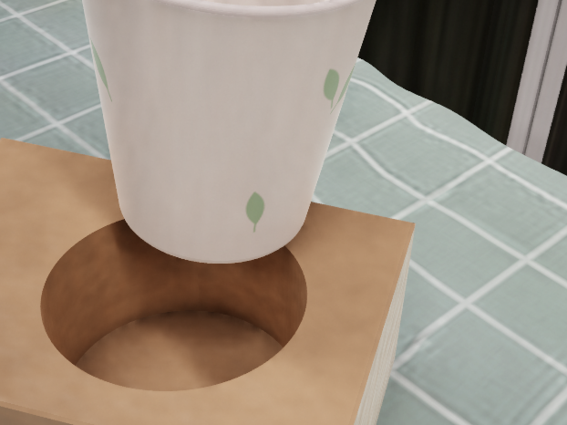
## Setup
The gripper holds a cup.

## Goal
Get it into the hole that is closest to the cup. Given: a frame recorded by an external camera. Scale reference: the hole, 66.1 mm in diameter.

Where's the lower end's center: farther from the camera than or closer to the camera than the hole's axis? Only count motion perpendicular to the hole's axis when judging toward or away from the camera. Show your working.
Lower end at (213, 206), hole at (176, 291)
Gap along the axis ≈ 1.8 mm
Pushed straight in, it lands at (214, 211)
Its miss has a component of 77.7 px farther from the camera
Scale that way ≈ 2.43 px/mm
Offset = 77.7 / 2.43 = 32.0 mm
=> Farther
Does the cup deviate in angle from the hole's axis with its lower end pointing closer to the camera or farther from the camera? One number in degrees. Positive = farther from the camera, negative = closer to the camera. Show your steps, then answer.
If it were straight, the cup would be seen about 52° from end-on
It's seen about 52° from end-on
Its top leans 52 - 52 = 0°
=> 0
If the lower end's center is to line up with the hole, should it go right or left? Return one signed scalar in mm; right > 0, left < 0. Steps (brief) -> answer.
Lower end at (213, 206), hole at (176, 291)
Gap along the axis ≈ 1.8 mm
Pushed straight in, it lands at (214, 211)
Its miss has a component of 41.3 px right
Scale that way ≈ 3.79 px/mm
Offset = 41.3 / 3.79 = 10.9 mm
=> -10.9
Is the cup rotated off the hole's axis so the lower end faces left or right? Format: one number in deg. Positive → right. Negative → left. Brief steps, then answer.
Lower end at (213, 206)
50 mm back along its center line: (225, 45)
If it were straight, that would be at (208, 43)
The difference has a component of 16.2 px right
At about 4.14 px/mm, that's 16.2 / 4.14 = 3.9 mm
Its top leans asin(3.9 / 50) = 4° that way, so its lower end points left
=> -4
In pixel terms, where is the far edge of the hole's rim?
(174, 210)
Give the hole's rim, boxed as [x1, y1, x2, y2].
[40, 210, 307, 391]
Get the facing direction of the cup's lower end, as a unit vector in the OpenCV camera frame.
[-0.14, 0.74, 0.65]
